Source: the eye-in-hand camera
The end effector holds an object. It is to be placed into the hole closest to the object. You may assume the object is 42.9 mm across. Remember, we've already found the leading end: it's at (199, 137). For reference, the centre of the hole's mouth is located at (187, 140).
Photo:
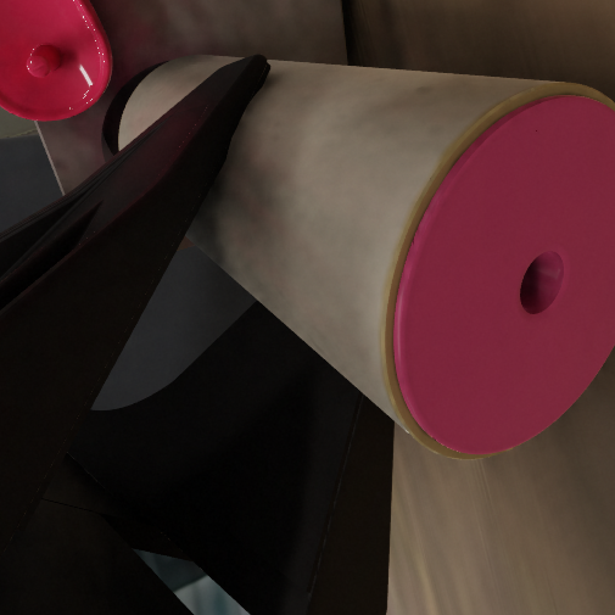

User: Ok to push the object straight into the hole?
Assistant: Not yet. Swing the object's tail end 16° left and 6° away from the camera, pivoting on its leading end. Shift the object 3.2 mm left and 2.1 mm away from the camera. Then push it straight in.
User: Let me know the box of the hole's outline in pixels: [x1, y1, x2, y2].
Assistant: [101, 58, 266, 212]
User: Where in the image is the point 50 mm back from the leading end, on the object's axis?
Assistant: (299, 180)
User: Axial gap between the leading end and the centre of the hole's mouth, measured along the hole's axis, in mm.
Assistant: 6.4 mm
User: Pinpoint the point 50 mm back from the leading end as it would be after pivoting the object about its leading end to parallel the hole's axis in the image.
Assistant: (243, 235)
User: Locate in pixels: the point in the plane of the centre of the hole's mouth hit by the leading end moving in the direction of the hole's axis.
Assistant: (195, 129)
